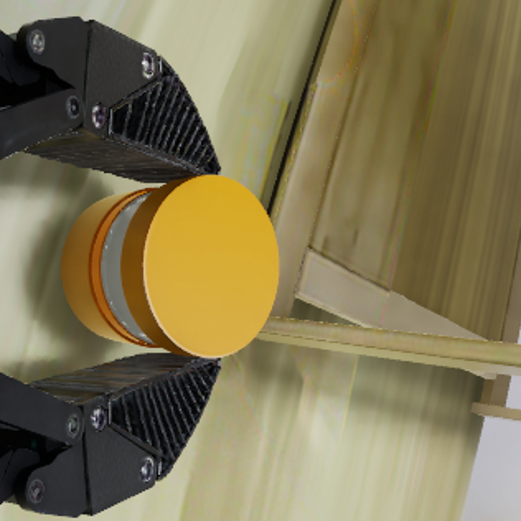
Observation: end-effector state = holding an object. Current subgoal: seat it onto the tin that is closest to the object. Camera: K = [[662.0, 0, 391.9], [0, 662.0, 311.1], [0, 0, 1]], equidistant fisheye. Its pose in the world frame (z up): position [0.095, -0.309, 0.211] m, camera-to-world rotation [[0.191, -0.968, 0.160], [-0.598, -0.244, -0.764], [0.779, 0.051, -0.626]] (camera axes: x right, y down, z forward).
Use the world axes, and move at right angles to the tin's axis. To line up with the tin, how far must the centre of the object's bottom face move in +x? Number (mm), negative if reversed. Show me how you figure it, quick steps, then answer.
Move down in the image ≈ 0.2 mm, along [-0.96, -0.29, 0.00]
Move away from the camera ≈ 2.1 mm, along [0.29, -0.96, 0.00]
x: 0.2 × -0.96 + 2.1 × 0.29 = 0.4 mm
So: 0.4
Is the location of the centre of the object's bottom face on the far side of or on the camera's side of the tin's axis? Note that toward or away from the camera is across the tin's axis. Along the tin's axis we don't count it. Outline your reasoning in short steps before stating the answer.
Leading end at (193, 266), tin at (169, 267)
Gap along the axis ≈ 16.5 mm
Pushed straight on, it lands at (164, 266)
Its miss has a component of 5.6 px towards the camera
Scale that way ≈ 2.67 px/mm
Offset = 5.6 / 2.67 = 2.1 mm
So: Camera's side
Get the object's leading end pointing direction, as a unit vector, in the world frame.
[-0.04, 0.09, -1.00]
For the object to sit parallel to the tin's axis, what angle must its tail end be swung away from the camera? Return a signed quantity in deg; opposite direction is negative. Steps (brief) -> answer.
If it were straight, the object would be seen about 34° from end-on
It's seen about 40° from end-on
Its tail end leans 40 - 34 = 6° away from the camera, so its leading end points towards the camera
So: -6
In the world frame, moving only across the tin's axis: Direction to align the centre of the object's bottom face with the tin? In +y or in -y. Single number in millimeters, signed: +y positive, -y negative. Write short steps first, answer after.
Move down in the image ≈ 0.2 mm, along [-0.96, -0.29, 0.00]
Move away from the camera ≈ 2.1 mm, along [0.29, -0.96, 0.00]
y: 0.2 × -0.29 + 2.1 × -0.96 = -2.1 mm
So: -2.1
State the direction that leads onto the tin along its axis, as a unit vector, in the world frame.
[0.00, 0.00, -1.00]
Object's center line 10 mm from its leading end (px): (215, 266)
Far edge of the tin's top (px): (232, 267)
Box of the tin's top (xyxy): [99, 188, 232, 346]
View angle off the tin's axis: 32°
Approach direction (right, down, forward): [-0.78, -0.05, 0.63]
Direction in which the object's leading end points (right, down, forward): [-0.84, -0.03, 0.55]
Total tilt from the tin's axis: 6°
